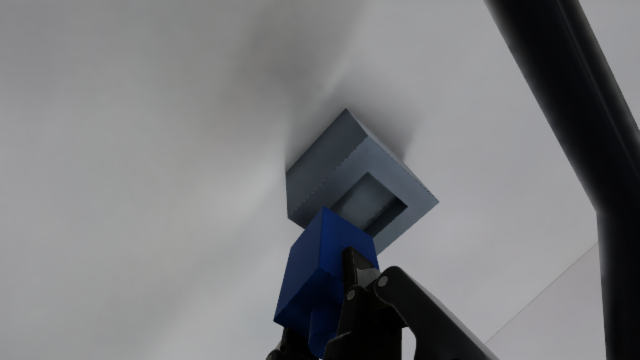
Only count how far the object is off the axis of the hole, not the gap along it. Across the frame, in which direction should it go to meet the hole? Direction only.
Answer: right

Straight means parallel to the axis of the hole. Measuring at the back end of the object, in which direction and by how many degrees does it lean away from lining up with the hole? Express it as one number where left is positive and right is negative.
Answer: +7°

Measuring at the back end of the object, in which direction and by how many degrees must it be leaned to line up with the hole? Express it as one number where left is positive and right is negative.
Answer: -7°

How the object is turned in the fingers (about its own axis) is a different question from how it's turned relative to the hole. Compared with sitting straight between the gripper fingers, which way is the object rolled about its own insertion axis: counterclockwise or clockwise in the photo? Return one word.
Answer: counterclockwise

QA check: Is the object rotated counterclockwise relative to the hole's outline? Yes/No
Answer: Yes

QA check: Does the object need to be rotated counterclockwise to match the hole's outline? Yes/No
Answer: No

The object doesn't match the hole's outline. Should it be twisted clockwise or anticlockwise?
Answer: clockwise

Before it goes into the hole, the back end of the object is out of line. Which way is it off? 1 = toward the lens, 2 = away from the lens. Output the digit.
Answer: 1
